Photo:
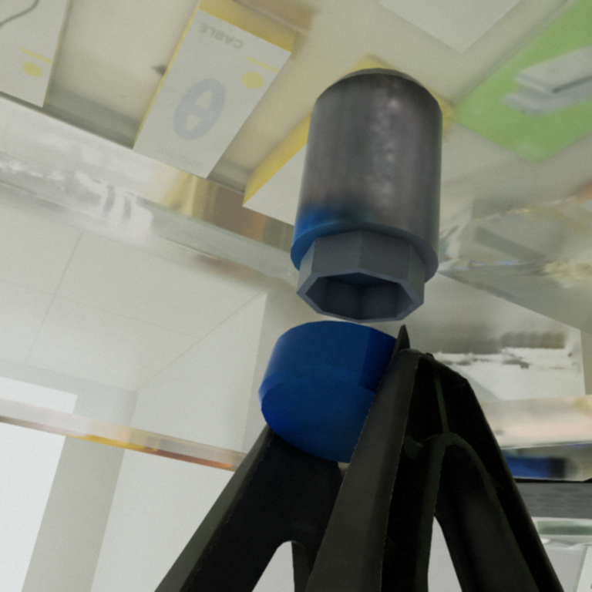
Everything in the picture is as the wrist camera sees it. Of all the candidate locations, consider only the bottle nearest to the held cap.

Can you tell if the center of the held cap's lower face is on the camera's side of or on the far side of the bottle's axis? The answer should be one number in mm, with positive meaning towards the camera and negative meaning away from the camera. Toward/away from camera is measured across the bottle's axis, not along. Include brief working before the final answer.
Leading end at [348, 372], bottle at [358, 298]
Gap along the axis ≈ 11.2 mm
Pushed straight on, it lands at [353, 310]
Its miss has a component of 12.3 px away from the camera
Scale that way ≈ 2.53 px/mm
Offset = 12.3 / 2.53 = 4.9 mm
Answer: -4.9
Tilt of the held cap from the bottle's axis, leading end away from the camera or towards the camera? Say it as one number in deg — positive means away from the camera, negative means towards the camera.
16
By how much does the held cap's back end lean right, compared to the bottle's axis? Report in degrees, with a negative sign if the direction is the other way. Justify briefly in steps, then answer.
Leading end at [348, 372]
10 mm back along its center line: [335, 425]
If it were straight, that would be at [342, 433]
The difference has a component of 7.1 px left
At about 6.48 px/mm, that's 7.1 / 6.48 = 1.1 mm
Its back end leans asin(1.1 / 10) = 6° that way, so its leading end points right
Answer: -6
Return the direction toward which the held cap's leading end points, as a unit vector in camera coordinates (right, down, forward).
[0.24, -0.72, 0.64]
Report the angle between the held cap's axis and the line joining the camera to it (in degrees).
55
